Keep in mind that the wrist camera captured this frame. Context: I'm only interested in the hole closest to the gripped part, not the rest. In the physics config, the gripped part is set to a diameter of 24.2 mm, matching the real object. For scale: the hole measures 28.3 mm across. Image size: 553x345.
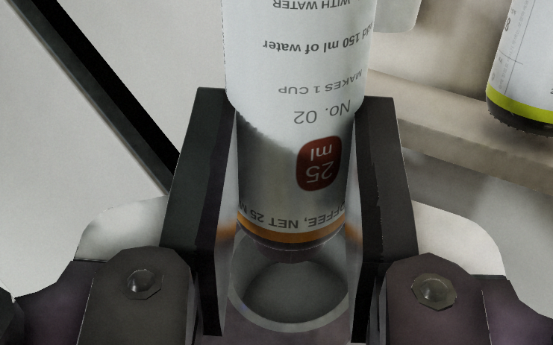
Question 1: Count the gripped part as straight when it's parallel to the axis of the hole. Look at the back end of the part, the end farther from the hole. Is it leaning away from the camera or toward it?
Away
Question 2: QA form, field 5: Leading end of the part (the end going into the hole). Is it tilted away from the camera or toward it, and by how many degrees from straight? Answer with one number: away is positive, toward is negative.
-9°
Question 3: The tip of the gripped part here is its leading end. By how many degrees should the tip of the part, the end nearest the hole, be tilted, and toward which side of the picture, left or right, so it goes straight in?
5° to the right
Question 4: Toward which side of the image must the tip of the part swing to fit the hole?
Right
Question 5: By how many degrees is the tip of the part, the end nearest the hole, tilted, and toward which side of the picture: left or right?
5° to the left
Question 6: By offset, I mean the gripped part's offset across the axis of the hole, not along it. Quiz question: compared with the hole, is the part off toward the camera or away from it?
Away from it
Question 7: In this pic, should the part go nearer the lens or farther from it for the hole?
Nearer
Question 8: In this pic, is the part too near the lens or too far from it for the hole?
Too far
